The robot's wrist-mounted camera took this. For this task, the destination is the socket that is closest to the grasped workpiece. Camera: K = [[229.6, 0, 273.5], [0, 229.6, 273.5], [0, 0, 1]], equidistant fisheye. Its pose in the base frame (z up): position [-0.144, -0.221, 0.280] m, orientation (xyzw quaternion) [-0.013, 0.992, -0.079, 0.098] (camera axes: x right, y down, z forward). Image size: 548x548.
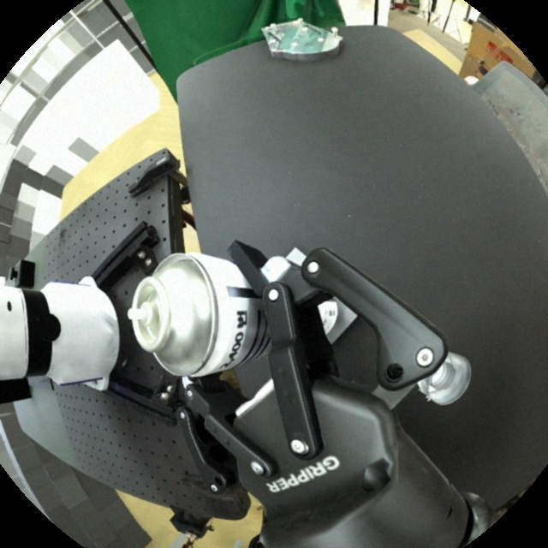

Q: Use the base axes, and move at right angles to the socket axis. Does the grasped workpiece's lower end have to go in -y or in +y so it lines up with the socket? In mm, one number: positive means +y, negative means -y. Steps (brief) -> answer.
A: Move right ≈ -0.5 mm, along [-1.00, -0.04, 0.00]
Move down in the image ≈ 0.4 mm, along [-0.04, 1.00, 0.00]
y: -0.5 × -0.04 + 0.4 × 1.0 = 0.4 mm
=> 0.4
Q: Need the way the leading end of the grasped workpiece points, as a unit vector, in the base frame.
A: [-0.34, -0.03, -0.94]
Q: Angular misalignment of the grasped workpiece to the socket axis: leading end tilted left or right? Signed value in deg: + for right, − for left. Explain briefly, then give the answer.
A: Leading end at [311, 310]
50 mm back along its center line: [289, 312]
If it were straight, that would be at [309, 310]
The difference has a component of 19.9 px left
At about 1.16 px/mm, that's 19.9 / 1.16 = 17.2 mm
Its back end leans asin(17.2 / 50) = 20° that way, so its leading end points right
=> 20
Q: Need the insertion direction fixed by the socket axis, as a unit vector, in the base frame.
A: [0.00, 0.00, -1.00]
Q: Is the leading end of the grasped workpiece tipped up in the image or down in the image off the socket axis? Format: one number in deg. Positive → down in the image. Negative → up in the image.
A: -1
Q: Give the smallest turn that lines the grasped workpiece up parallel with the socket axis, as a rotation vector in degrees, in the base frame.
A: [2, -20, 0]
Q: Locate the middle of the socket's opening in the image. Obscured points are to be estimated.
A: [311, 311]
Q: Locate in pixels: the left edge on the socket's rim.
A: [283, 311]
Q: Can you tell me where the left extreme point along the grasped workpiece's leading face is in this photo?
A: [286, 311]
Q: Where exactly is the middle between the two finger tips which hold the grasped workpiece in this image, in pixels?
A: [206, 289]
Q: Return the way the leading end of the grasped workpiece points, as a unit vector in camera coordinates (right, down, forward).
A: [0.52, 0.12, 0.85]
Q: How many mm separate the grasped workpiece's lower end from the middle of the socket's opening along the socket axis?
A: Can't tell exactly from nearly end-on: probably 6 to 32 mm. A look from the side would settle it.
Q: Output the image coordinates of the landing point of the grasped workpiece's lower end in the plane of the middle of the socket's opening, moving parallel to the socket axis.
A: [311, 310]
